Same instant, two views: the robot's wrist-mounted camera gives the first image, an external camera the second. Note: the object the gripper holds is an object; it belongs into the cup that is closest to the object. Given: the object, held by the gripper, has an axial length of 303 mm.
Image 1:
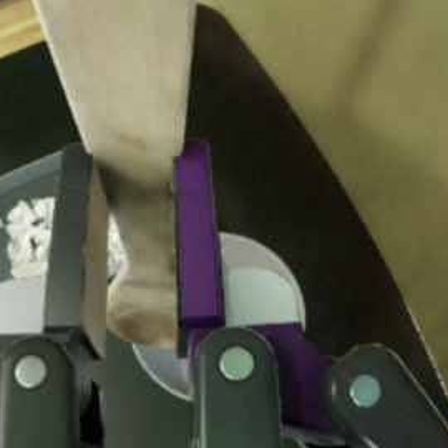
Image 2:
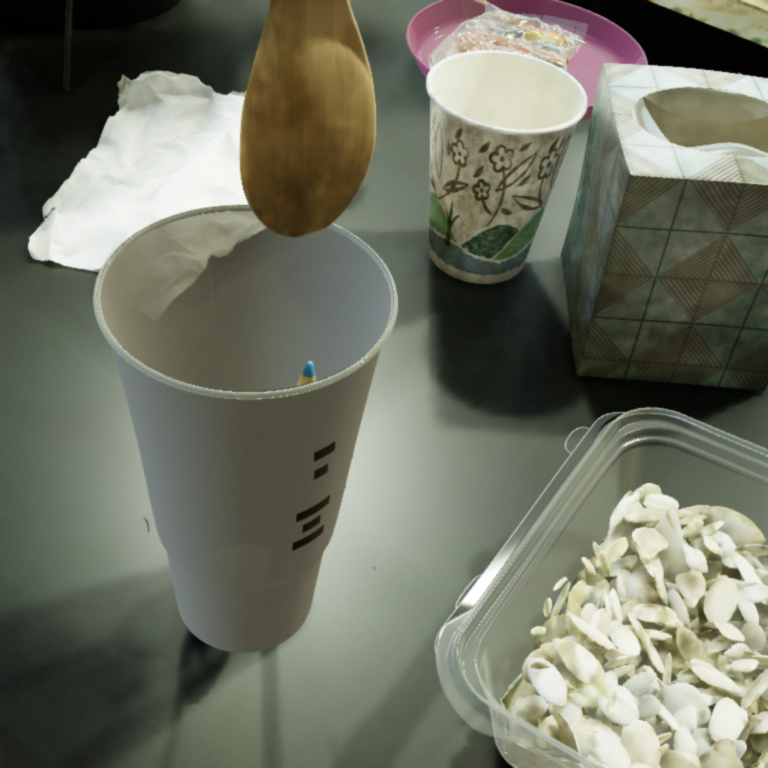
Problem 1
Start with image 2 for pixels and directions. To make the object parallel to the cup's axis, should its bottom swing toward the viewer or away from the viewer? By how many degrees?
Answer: 2° toward
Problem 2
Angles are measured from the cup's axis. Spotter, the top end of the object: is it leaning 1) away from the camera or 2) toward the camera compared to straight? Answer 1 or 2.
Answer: 2
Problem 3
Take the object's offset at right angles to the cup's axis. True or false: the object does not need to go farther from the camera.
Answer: True
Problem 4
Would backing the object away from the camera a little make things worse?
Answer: Yes
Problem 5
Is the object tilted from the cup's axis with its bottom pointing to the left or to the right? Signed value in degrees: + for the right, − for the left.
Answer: 4
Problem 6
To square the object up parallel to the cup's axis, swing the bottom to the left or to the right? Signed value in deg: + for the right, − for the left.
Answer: -4
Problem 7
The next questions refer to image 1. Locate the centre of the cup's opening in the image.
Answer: (217, 314)
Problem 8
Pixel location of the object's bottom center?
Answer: (158, 341)
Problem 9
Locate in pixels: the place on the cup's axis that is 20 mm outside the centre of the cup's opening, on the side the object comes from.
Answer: (218, 303)
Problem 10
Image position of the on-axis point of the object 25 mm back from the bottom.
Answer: (156, 331)
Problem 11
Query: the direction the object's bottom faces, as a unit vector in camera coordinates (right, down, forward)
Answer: [0.00, 0.31, 0.95]
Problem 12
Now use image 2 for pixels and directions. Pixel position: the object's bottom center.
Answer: (307, 231)
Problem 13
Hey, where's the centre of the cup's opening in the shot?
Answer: (248, 290)
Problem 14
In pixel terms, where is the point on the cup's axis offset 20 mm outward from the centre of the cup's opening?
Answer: (248, 240)
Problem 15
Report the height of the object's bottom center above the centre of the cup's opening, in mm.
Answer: 2.9
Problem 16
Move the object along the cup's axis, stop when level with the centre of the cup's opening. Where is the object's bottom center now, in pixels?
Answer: (306, 238)
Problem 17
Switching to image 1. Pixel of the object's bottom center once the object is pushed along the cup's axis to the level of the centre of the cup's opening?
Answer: (158, 343)
